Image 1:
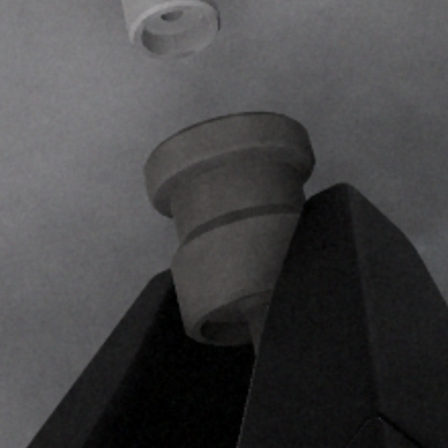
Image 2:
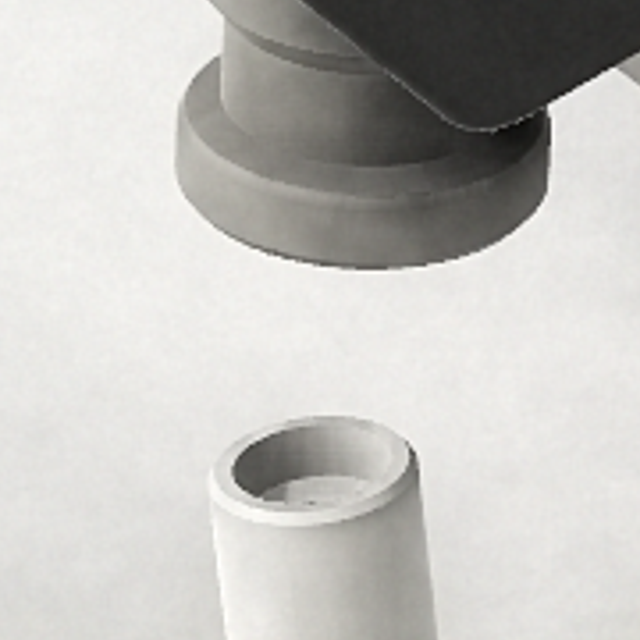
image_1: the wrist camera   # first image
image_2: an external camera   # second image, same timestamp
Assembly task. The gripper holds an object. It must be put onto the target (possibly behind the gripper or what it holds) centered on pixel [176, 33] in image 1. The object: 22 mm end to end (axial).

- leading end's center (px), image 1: (225, 150)
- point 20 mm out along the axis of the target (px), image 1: (221, 224)
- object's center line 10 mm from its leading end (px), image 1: (252, 257)
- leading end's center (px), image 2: (361, 184)
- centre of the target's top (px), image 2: (311, 463)
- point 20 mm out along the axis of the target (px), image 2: (257, 12)
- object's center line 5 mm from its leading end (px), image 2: (365, 70)
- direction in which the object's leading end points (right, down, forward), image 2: [-0.04, 0.87, 0.48]
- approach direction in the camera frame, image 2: [0.10, 0.88, 0.47]
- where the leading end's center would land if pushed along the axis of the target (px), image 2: (391, 440)
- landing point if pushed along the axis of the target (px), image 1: (199, 47)

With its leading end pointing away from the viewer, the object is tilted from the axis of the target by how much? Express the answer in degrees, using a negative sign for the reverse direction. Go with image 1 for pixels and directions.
-8

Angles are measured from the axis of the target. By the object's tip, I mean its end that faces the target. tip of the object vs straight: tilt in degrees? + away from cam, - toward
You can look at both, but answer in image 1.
-8°

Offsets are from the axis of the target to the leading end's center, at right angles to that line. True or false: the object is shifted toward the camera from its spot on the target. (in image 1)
False

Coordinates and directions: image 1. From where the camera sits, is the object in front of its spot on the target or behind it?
behind
